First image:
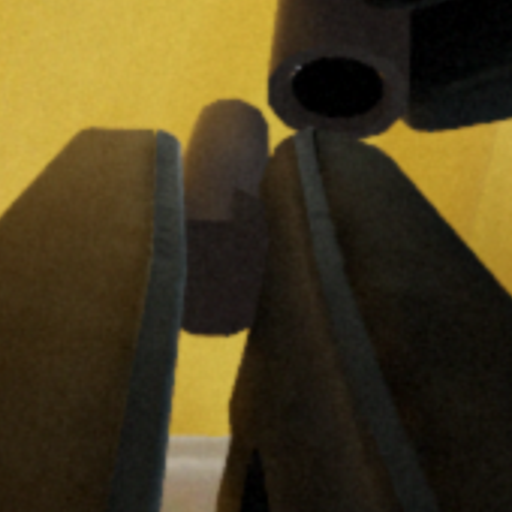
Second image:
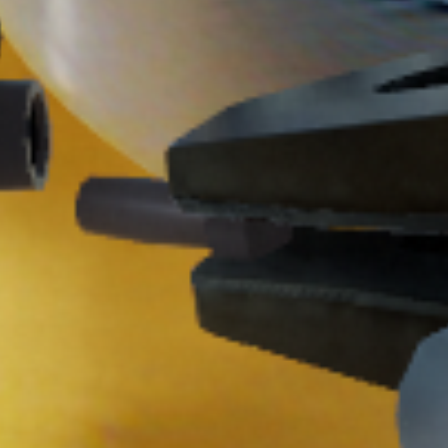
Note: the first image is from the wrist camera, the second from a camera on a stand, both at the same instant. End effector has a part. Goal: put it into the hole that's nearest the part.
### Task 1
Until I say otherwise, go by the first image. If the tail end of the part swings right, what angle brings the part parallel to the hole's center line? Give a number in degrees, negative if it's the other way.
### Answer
-1
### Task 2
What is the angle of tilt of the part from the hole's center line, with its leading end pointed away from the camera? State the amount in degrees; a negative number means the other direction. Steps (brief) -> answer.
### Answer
If it were straight, the part would be seen about 49° from end-on
It's seen about 26° from end-on
Its tail end leans 49 - 26 = 23° closer to the camera, so its leading end points farther from the camera
So: +23
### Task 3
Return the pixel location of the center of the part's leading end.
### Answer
(231, 133)
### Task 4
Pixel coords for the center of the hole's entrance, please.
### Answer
(336, 95)
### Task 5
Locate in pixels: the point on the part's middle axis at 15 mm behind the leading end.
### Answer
(211, 268)
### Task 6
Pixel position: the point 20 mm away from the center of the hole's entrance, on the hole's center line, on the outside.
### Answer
(313, 391)
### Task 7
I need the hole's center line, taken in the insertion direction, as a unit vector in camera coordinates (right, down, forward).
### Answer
[0.15, -0.75, 0.64]
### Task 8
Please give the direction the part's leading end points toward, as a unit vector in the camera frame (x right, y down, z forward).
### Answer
[0.12, -0.44, 0.89]
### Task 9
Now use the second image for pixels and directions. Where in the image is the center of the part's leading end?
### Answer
(92, 205)
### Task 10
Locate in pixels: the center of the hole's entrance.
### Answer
(38, 135)
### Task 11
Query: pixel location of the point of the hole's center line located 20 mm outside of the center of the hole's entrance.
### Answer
(299, 127)
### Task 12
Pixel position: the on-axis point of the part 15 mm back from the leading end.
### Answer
(258, 222)
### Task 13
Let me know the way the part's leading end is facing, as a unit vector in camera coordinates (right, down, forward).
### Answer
[-0.77, -0.08, 0.63]
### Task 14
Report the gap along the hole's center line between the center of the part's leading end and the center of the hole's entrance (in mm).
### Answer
3.5 mm
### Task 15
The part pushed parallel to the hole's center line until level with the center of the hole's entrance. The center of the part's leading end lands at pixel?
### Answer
(47, 206)
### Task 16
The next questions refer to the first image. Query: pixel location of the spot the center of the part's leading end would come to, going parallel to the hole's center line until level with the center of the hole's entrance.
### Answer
(237, 90)
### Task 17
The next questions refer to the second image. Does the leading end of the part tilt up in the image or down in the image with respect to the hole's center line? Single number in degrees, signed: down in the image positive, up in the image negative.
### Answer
-6
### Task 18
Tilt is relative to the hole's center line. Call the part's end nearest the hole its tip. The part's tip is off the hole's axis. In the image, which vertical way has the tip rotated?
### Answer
Up
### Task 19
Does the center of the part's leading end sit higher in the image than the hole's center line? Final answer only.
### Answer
No
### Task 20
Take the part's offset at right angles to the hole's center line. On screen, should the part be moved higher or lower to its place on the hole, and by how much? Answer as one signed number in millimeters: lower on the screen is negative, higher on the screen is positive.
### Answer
+5.4 mm
